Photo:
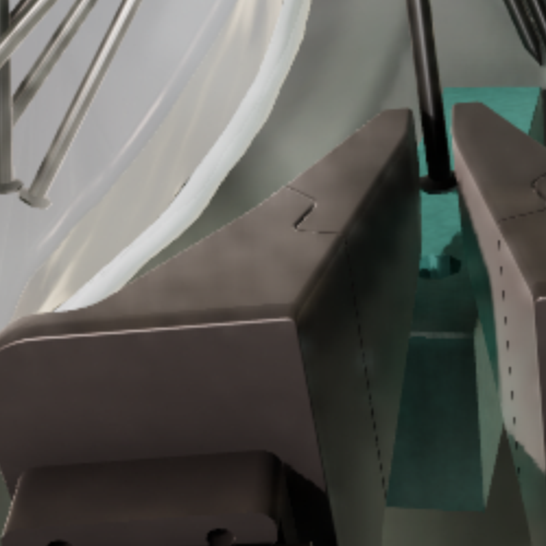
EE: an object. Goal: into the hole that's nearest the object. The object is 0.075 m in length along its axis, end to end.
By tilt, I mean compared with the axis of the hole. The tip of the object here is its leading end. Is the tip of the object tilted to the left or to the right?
The tip is tilted to the right.
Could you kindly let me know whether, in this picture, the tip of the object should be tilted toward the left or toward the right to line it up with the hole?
The tip should be tilted toward the left.
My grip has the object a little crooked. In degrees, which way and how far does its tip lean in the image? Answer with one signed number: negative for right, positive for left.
-3°
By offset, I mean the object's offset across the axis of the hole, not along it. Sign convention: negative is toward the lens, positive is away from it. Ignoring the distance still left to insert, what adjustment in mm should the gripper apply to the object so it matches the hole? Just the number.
1.5
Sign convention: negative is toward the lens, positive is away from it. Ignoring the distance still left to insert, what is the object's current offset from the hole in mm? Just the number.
-1.5
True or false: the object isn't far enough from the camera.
True
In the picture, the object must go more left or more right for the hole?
More left
